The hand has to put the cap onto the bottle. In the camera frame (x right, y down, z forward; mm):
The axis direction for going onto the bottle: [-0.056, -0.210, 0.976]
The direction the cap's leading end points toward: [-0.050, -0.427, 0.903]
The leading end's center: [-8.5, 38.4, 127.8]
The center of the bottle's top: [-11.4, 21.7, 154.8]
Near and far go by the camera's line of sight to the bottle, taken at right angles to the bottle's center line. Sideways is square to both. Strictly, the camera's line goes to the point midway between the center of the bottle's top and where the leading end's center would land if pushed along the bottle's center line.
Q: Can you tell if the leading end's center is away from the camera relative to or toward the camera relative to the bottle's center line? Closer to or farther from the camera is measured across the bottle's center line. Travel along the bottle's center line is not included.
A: Away
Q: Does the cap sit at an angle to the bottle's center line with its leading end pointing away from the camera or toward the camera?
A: Toward
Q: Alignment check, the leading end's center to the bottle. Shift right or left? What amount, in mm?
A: Left, 2 mm
